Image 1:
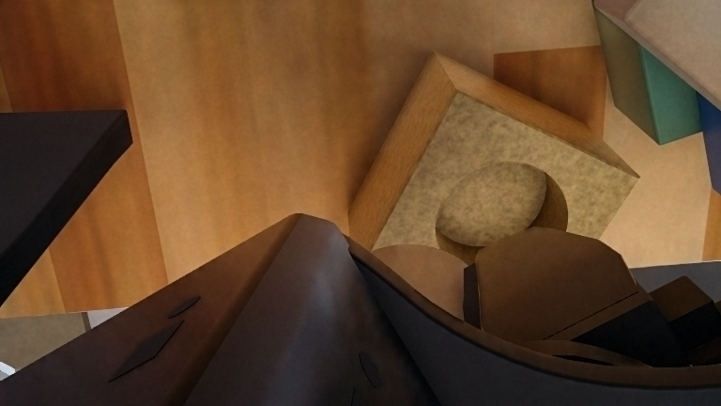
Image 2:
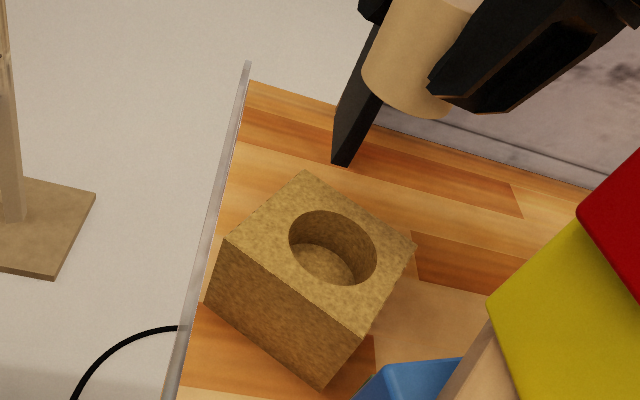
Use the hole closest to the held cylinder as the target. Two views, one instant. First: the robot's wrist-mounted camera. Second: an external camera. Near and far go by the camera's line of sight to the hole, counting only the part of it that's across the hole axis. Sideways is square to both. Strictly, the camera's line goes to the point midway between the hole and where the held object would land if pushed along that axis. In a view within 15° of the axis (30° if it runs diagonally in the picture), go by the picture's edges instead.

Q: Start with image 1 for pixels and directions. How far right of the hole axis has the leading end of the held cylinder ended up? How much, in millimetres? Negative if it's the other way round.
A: -23.2
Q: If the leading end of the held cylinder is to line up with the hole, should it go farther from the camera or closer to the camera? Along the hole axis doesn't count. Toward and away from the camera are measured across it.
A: farther
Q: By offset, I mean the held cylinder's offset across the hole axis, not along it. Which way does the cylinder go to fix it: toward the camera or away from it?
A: Away from the camera, 13.0 mm.
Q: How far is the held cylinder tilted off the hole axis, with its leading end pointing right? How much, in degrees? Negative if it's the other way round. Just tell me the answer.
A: 0
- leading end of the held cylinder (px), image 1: [404, 320]
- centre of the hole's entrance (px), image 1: [501, 224]
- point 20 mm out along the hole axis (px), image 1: [524, 267]
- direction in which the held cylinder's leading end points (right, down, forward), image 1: [-0.04, -0.40, 0.92]
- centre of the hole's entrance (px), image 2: [333, 245]
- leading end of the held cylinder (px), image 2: [405, 89]
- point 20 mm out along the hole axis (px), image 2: [358, 202]
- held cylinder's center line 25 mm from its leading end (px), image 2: [449, 8]
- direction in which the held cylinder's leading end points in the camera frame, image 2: [-0.34, 0.68, 0.65]
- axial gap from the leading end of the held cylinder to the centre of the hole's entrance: 44.5 mm
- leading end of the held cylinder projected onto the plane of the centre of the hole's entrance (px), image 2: [348, 193]
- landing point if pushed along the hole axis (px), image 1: [383, 208]
